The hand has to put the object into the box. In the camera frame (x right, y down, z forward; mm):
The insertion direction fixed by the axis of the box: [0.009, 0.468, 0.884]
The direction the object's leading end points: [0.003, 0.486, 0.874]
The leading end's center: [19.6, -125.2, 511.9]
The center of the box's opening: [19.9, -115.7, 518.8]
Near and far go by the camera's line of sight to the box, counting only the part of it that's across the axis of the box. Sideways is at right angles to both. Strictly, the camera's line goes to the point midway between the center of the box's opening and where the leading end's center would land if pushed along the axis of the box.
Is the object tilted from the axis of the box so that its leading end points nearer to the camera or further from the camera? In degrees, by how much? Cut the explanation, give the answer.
Nearer, 1 deg
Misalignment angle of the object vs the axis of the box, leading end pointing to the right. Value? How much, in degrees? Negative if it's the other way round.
0
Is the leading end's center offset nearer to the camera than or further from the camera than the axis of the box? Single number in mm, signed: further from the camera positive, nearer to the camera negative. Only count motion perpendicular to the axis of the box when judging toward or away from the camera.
5
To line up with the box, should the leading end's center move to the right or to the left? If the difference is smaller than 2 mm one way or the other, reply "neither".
neither
